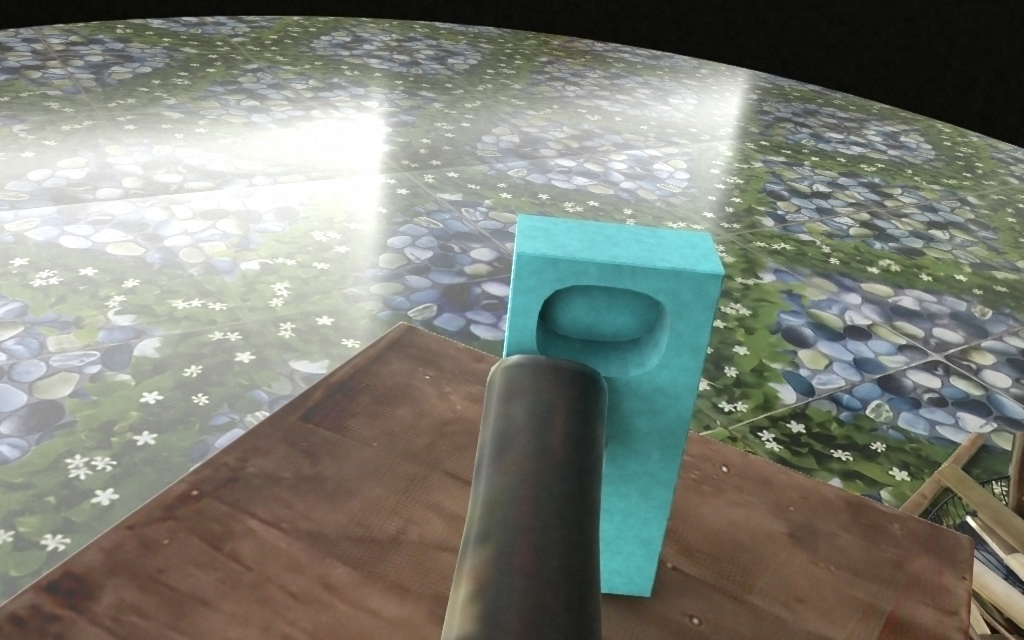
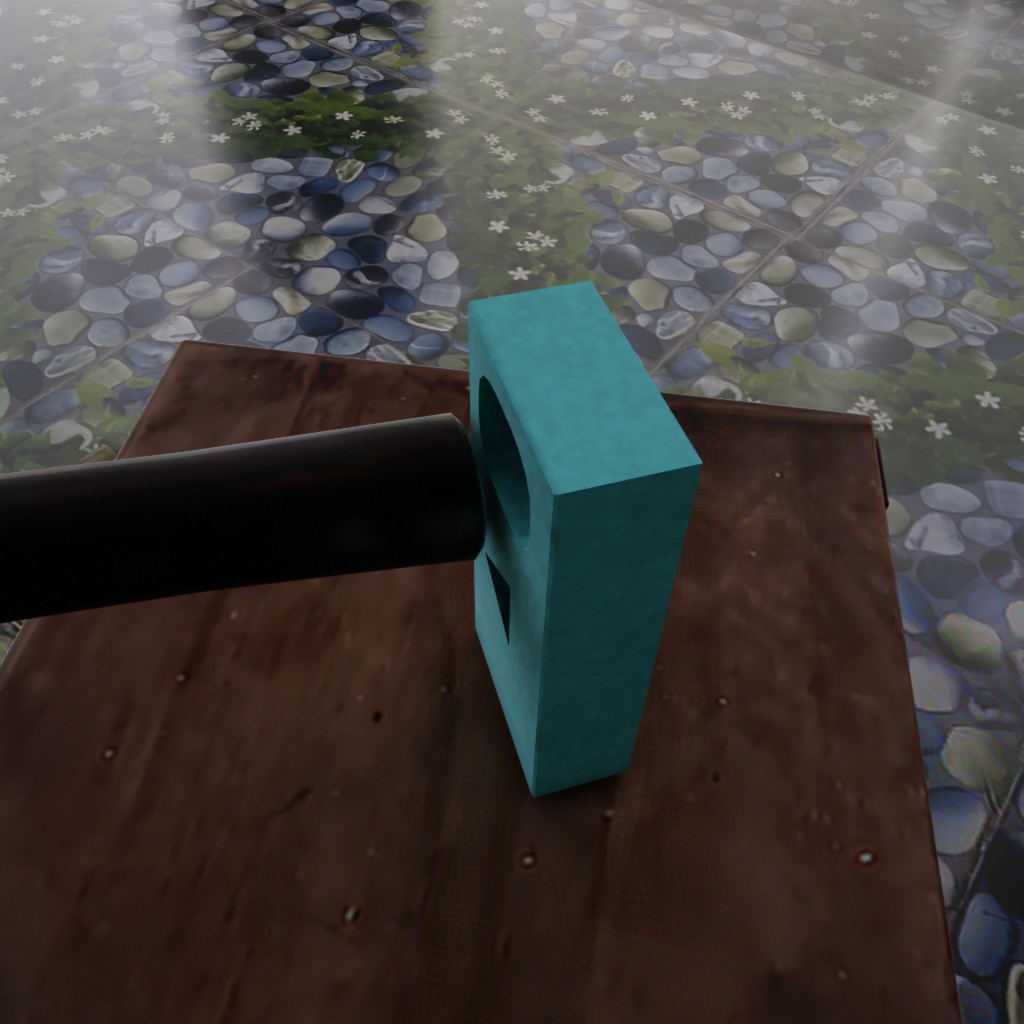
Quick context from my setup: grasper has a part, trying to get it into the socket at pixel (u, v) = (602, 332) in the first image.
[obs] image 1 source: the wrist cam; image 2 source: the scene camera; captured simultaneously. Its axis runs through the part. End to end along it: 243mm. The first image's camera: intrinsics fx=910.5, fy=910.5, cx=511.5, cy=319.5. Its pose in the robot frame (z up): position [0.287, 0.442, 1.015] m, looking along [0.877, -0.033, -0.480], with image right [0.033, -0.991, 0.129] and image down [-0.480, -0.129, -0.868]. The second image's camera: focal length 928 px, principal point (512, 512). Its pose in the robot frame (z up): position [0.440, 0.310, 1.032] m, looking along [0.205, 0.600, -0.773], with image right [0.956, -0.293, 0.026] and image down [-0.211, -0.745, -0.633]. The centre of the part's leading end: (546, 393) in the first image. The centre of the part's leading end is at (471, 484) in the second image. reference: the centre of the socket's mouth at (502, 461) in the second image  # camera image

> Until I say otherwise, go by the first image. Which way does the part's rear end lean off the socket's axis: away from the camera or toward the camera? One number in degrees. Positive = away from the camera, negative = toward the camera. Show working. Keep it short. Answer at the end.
If it were straight, the part would be seen about 33° from end-on
It's seen about 30° from end-on
Its rear end leans 33 - 30 = 3° toward the camera, so its leading end points away from the camera
Final answer: -3
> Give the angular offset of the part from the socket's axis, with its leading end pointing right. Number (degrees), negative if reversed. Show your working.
Leading end at (546, 393)
50 mm back along its center line: (533, 524)
If it were straight, that would be at (546, 536)
The difference has a component of 12.0 px left
At about 5.23 px/mm, that's 12.0 / 5.23 = 2.3 mm
Its rear end leans asin(2.3 / 50) = 3° that way, so its leading end points right
Final answer: +3
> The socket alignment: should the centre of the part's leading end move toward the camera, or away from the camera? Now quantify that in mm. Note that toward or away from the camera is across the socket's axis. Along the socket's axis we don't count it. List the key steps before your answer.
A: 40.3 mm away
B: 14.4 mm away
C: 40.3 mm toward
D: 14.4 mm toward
The first image: leading end at (546, 393), socket at (602, 332)
The second image: leading end at (471, 484), socket at (502, 461)
Let g be the gap along the axis, d the offset away from the first image's camera, and s the offset to the right in the first image
s ≈ -13.9 mm
In the first image it looks 13.1 mm out along the axis: 0.49 g + 0.87 d + 0.06 s = 13.1
In the second image it looks 6.8 mm out along the axis: 0.98 g + 0.12 d - 0.16 s = 6.8
Solving: g = 2.9 mm, d = 14.4 mm
Final answer: D
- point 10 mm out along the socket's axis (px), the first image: (604, 354)
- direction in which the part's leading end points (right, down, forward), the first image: [0.08, -0.43, 0.90]
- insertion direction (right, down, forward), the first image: [0.03, -0.48, 0.88]
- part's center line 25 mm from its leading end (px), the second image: (342, 501)
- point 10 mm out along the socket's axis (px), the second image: (446, 473)
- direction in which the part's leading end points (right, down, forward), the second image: [0.97, -0.14, 0.21]
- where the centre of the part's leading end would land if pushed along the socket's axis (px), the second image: (485, 481)
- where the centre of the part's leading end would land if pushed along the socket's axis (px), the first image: (546, 386)
